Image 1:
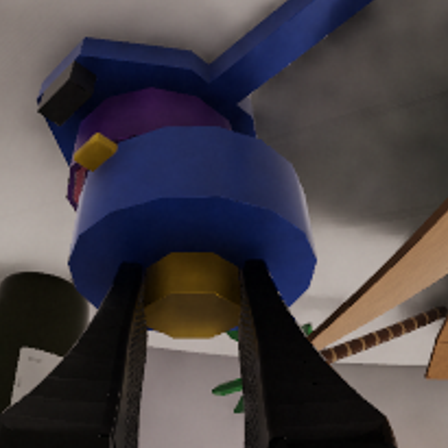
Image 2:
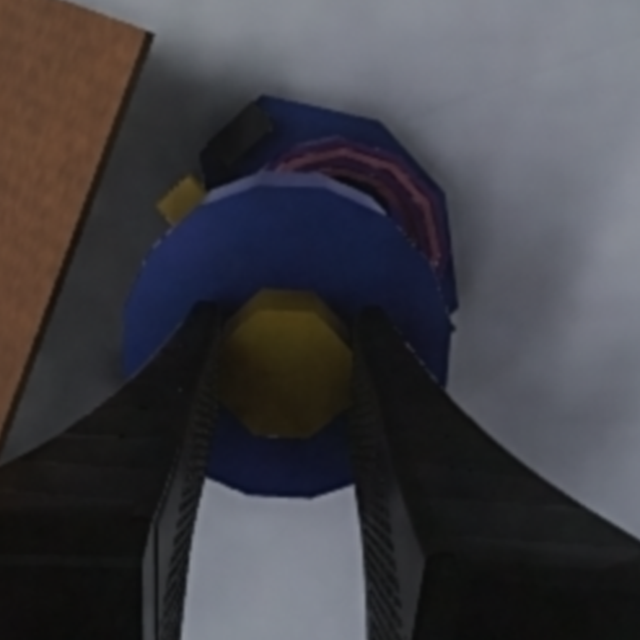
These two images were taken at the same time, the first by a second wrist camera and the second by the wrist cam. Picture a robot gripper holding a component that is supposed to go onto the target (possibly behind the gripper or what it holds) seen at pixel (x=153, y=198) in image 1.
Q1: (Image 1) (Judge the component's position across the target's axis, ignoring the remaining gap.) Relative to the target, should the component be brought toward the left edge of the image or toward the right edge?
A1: It should be brought toward the left edge.
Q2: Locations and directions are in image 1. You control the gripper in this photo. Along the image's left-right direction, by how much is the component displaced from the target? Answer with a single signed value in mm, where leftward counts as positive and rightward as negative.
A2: -13 mm
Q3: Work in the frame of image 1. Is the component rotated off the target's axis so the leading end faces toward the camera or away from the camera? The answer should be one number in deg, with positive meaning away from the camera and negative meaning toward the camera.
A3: 1
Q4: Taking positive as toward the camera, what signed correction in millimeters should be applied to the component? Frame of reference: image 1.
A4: -13 mm
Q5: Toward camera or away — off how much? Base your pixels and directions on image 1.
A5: 13 mm toward the camera.
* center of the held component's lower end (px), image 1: (192, 209)
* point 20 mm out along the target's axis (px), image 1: (150, 244)
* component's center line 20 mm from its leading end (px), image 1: (192, 260)
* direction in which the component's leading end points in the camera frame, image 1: [0.02, -0.66, 0.75]
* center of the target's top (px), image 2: (337, 249)
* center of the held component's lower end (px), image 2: (286, 306)
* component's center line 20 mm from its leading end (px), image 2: (285, 336)
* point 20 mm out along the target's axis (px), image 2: (344, 267)
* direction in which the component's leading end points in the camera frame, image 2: [0.03, -0.14, 0.99]
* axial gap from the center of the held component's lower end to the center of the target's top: 15 mm
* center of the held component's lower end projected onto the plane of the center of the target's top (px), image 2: (286, 289)
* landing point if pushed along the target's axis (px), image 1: (192, 175)
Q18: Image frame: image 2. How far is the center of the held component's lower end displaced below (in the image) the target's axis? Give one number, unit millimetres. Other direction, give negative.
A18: 12
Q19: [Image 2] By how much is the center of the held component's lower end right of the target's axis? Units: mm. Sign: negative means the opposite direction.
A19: -14
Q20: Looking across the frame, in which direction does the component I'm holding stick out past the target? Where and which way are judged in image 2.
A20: To the left.
